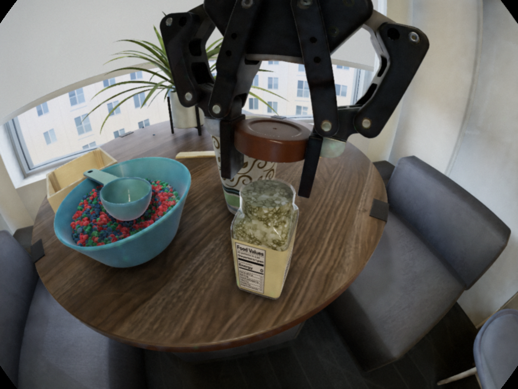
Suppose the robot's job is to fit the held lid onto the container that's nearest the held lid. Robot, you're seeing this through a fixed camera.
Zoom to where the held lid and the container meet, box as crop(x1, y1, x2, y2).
crop(220, 130, 350, 260)
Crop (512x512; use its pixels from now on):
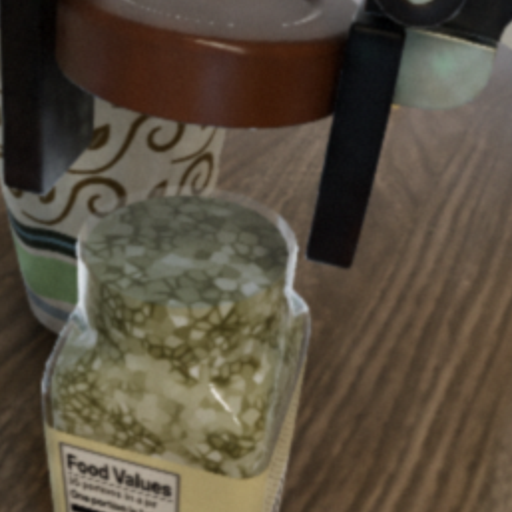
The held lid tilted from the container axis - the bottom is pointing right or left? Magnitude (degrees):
left, 5 degrees
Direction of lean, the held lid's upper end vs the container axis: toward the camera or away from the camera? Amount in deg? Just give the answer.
toward, 1 degree
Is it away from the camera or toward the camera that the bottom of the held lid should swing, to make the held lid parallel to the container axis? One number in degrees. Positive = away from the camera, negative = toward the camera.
-1
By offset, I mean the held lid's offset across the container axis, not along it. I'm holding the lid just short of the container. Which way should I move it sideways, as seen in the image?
Left.
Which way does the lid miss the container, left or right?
right
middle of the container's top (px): (188, 239)
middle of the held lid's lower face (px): (206, 62)
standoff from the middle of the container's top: 31 mm
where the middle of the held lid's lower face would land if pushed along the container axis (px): (199, 237)
